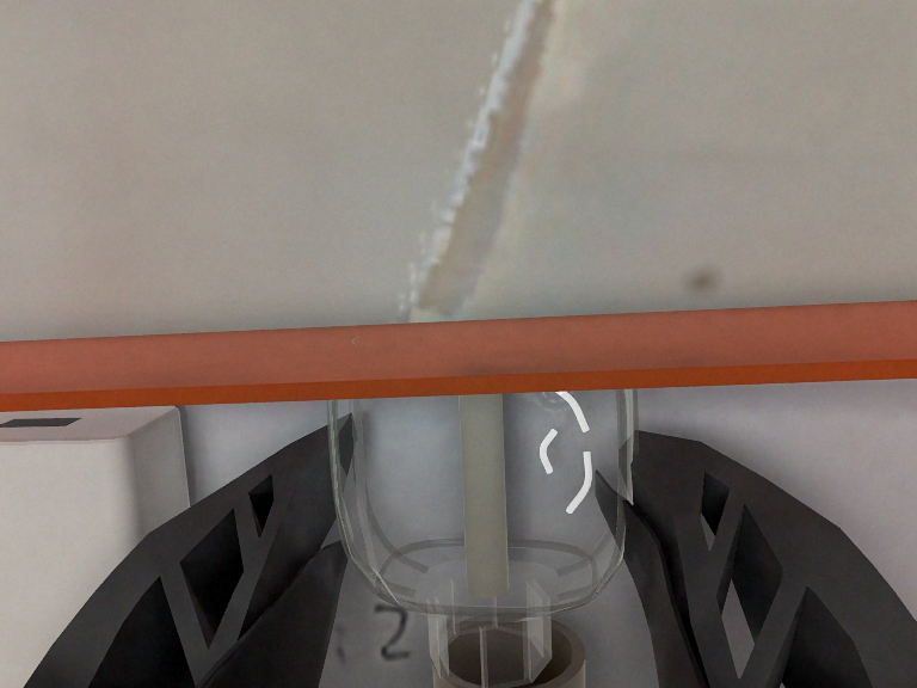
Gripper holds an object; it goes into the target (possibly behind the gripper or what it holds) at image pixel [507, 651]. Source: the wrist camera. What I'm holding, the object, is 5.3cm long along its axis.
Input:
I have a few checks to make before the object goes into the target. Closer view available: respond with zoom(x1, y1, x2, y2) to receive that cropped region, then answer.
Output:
zoom(240, 248, 680, 688)
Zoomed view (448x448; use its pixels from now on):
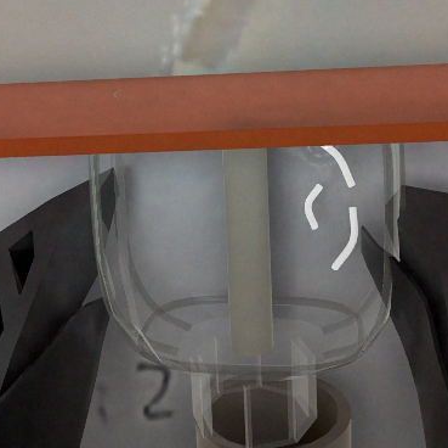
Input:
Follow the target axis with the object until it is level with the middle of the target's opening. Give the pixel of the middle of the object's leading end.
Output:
[254, 416]
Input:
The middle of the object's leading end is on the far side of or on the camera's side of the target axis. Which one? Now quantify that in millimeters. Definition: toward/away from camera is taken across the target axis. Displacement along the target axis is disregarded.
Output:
camera's side, 1.6 mm
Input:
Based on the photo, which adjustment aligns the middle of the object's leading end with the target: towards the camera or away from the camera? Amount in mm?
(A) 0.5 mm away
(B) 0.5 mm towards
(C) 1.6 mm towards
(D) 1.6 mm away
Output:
D
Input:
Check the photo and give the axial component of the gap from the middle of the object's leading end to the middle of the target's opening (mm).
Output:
0.2 mm
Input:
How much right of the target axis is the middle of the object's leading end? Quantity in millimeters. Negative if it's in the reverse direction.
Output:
-2.9
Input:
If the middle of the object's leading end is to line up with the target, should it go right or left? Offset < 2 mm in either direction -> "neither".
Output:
right
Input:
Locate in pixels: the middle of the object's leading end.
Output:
[254, 415]
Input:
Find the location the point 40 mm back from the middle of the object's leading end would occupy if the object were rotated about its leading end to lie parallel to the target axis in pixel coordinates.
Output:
[244, 172]
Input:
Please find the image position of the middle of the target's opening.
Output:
[272, 410]
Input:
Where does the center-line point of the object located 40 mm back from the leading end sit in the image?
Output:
[244, 172]
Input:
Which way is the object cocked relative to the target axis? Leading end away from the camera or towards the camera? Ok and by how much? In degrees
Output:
towards, 1°
